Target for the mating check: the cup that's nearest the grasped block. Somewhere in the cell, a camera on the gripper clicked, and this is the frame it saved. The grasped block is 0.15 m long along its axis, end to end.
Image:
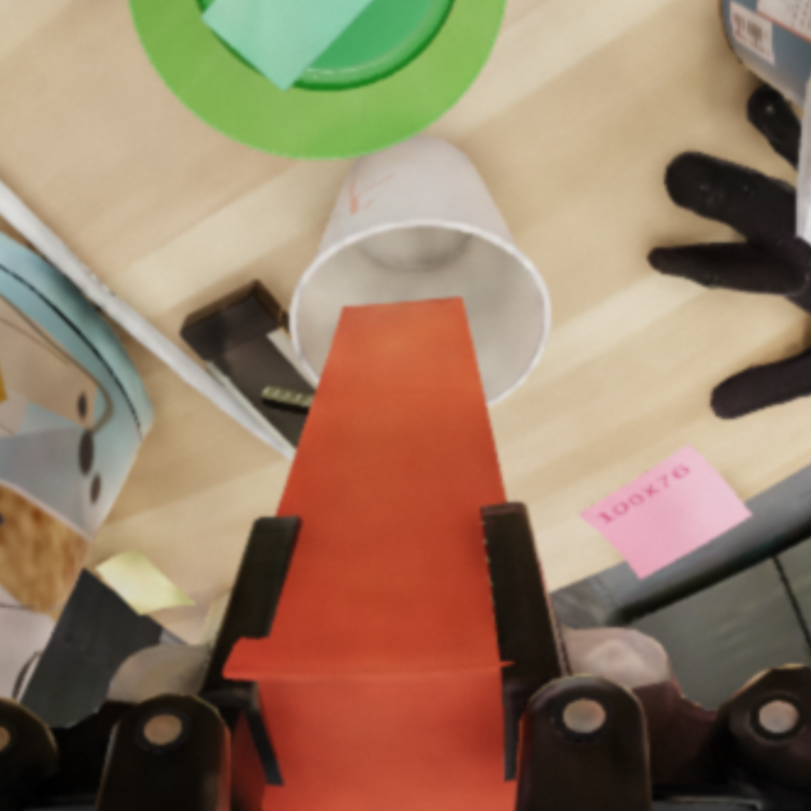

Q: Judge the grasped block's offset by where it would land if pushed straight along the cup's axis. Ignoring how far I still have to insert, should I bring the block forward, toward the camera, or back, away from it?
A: I should bring it forward.
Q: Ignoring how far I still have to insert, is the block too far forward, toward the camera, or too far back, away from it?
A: It's too far back.
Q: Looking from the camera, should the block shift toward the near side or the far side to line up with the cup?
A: Near side
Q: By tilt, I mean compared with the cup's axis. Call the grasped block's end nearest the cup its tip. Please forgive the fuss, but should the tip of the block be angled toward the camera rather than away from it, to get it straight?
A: Yes
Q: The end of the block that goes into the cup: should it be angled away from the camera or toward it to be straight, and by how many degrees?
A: Toward the camera, 18.0°
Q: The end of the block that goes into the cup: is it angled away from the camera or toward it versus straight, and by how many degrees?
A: Away from the camera, 18.0°
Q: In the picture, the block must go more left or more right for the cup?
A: More right
